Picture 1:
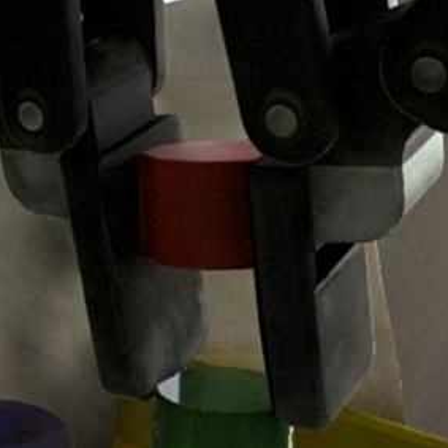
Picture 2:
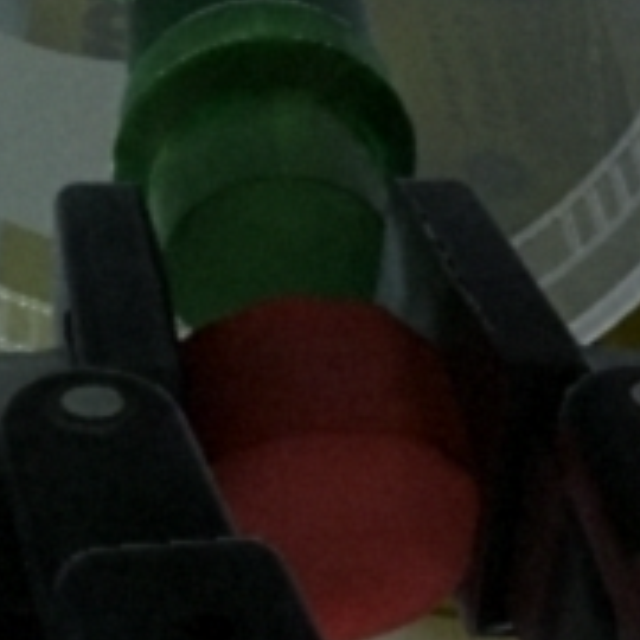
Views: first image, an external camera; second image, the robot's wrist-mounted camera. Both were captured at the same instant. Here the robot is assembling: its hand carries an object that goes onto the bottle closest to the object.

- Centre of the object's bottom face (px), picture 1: [226, 252]
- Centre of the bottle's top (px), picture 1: [225, 388]
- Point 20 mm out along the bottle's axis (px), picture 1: [232, 254]
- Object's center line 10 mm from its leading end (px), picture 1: [224, 181]
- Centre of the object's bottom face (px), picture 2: [292, 410]
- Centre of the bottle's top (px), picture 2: [276, 271]
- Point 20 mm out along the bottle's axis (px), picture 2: [295, 430]
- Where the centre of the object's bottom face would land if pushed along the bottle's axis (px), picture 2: [273, 243]
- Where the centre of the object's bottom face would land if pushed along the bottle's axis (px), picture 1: [218, 394]

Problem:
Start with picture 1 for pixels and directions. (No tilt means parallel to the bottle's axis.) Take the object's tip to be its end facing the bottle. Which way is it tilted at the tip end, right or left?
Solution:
right

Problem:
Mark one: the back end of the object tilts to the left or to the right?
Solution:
left

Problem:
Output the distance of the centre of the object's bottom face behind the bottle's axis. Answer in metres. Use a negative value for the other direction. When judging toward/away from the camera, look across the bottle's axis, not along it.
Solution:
-0.0030

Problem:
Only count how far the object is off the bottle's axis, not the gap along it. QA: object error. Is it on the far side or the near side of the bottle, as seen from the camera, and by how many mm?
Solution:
Near side, 3.0 mm

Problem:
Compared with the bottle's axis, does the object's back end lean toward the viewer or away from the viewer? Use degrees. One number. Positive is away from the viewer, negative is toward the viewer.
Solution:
1

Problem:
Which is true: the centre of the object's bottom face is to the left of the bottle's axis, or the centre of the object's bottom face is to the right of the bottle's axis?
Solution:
Left
